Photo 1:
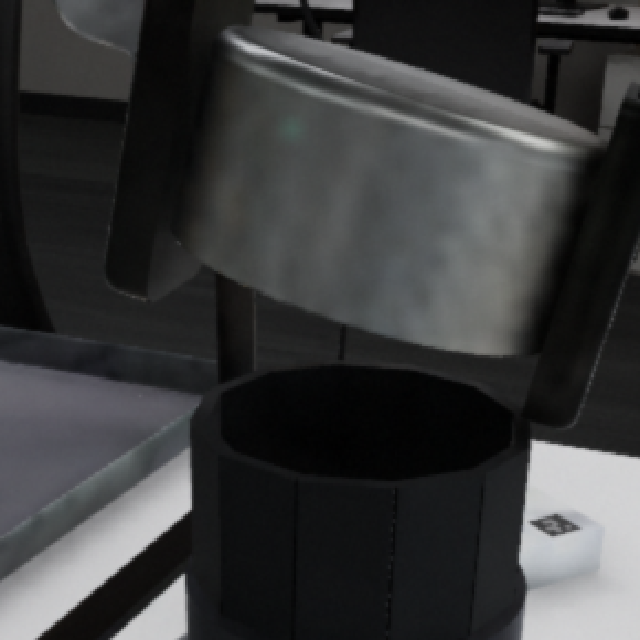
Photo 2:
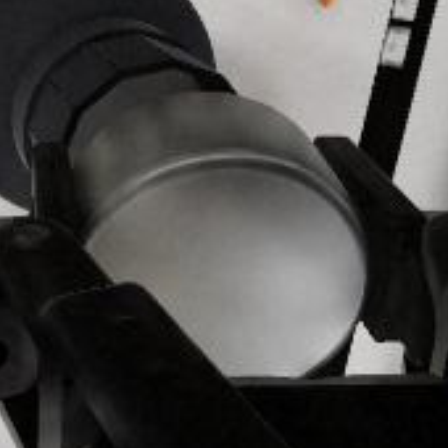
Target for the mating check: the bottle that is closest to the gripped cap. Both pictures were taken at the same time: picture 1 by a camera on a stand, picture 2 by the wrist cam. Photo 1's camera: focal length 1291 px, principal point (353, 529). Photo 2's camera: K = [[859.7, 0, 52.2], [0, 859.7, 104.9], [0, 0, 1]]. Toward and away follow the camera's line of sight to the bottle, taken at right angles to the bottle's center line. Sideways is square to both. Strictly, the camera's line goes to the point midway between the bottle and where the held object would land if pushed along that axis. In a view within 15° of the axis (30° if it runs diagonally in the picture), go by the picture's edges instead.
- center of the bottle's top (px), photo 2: (158, 165)
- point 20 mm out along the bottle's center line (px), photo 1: (368, 261)
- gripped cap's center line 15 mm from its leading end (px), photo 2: (209, 260)

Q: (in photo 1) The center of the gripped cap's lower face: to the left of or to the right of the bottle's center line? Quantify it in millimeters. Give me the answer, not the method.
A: left, 0.1 mm
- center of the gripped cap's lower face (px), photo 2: (195, 215)
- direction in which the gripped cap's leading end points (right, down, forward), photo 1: [-0.28, 0.88, 0.40]
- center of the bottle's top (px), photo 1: (362, 415)
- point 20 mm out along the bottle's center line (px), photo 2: (198, 204)

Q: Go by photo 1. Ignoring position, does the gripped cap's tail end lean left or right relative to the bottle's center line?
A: right
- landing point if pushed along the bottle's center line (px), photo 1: (362, 404)

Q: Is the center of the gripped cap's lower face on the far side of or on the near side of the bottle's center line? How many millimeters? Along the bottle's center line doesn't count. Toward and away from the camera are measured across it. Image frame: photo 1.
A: far side, 3.8 mm

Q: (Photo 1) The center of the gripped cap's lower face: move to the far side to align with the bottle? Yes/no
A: no
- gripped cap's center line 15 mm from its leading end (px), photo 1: (401, 160)

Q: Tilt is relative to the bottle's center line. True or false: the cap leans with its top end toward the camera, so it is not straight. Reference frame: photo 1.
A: False

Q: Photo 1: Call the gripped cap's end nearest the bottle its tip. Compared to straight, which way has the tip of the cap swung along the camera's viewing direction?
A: Toward the camera
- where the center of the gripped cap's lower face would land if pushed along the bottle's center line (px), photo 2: (162, 181)
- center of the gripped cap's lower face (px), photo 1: (366, 279)
